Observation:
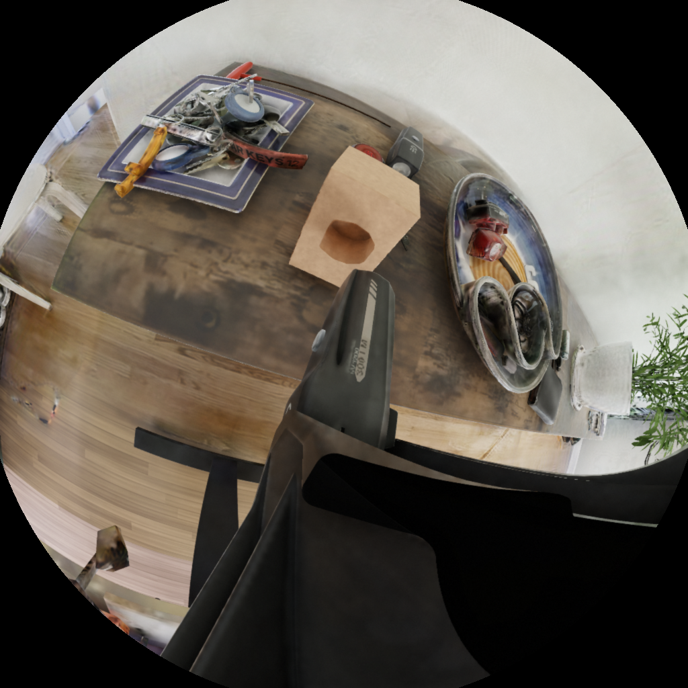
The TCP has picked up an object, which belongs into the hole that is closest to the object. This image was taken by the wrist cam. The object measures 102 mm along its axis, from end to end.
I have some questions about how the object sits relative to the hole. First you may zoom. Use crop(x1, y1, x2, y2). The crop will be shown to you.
crop(200, 160, 490, 450)
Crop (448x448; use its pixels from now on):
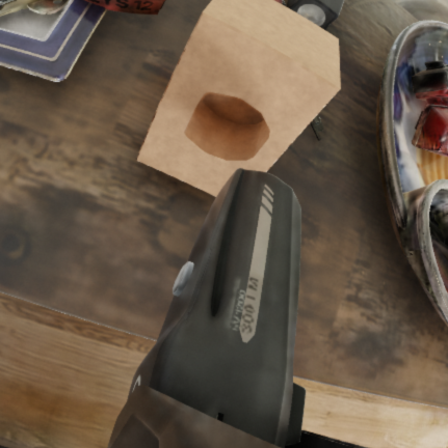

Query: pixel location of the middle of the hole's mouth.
[225, 128]

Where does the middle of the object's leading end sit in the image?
[254, 200]

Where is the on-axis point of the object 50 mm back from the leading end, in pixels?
[227, 334]

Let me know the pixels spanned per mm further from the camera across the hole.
2.0

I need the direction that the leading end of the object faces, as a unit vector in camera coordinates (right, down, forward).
[0.19, -0.80, 0.57]

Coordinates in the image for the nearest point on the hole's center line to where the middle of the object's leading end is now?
[206, 183]

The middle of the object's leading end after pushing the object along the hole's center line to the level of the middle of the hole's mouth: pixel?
[267, 144]

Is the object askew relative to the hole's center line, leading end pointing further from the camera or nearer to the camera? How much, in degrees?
Further, 6 degrees

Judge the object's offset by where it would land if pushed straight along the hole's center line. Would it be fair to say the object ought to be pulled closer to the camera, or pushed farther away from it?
pulled

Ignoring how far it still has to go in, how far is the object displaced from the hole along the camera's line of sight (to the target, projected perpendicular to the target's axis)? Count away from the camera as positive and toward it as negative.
+1.7 mm

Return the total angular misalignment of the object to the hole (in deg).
6 degrees
